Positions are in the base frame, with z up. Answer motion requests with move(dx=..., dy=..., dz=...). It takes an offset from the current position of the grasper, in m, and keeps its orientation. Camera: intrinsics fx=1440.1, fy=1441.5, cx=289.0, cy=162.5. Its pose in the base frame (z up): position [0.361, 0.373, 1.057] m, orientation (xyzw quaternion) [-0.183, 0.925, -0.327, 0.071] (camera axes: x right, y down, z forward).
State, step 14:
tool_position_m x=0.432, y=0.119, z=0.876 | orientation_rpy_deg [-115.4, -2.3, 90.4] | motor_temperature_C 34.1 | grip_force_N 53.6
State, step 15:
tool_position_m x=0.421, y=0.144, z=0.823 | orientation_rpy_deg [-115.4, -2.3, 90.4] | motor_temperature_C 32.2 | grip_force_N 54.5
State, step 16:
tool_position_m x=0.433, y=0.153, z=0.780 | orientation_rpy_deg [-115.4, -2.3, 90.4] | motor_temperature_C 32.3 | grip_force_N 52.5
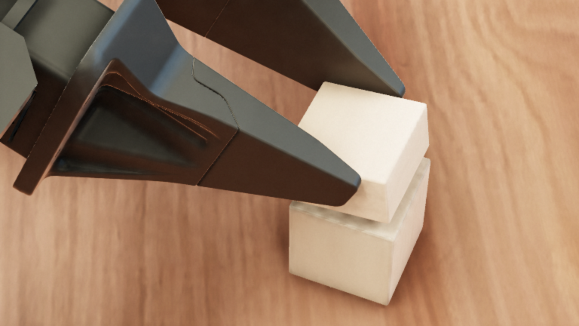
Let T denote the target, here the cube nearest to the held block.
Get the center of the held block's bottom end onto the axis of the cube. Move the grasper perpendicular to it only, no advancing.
move(dx=-0.001, dy=0.000, dz=0.000)

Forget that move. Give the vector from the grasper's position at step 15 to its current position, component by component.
x=0.012, y=0.009, z=-0.043
